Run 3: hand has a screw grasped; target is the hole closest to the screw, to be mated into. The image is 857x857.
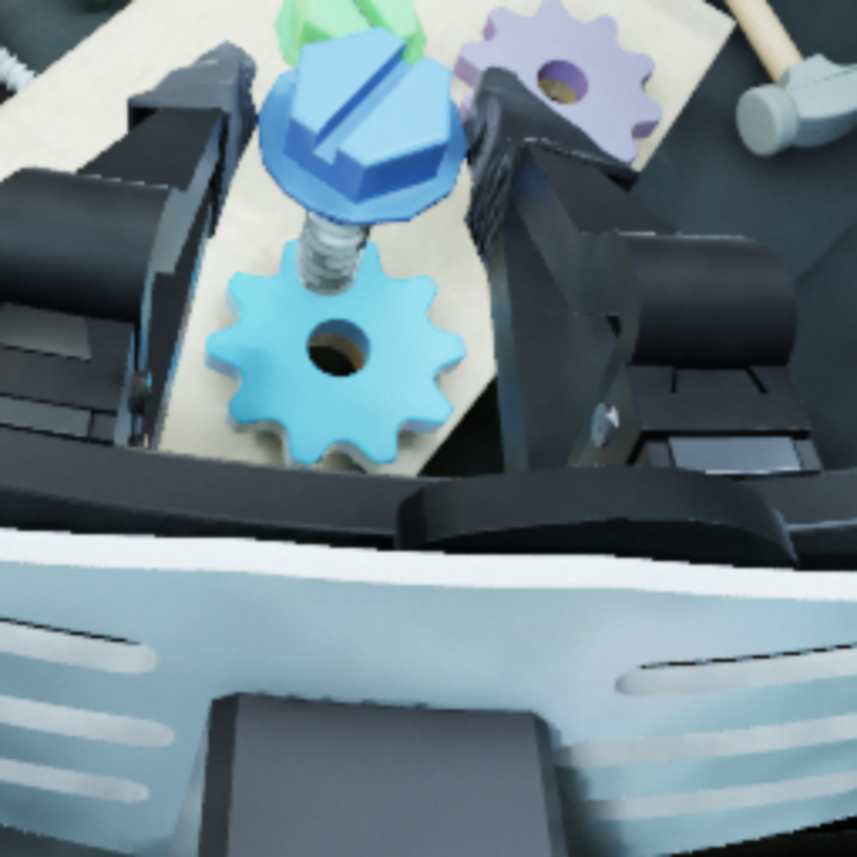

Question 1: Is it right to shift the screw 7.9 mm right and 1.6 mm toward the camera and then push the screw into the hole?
Not yet. Tilt the screw's rear end 2.2° right and 3.3° toward the camera, pivoting on its bottom. Then make that move, and push it straight in.
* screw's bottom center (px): (326,273)
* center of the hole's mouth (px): (338,347)
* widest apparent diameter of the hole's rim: 64 px
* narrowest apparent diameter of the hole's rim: 57 px
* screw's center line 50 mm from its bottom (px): (367,127)
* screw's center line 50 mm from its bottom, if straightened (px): (373,145)
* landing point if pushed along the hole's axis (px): (305,327)
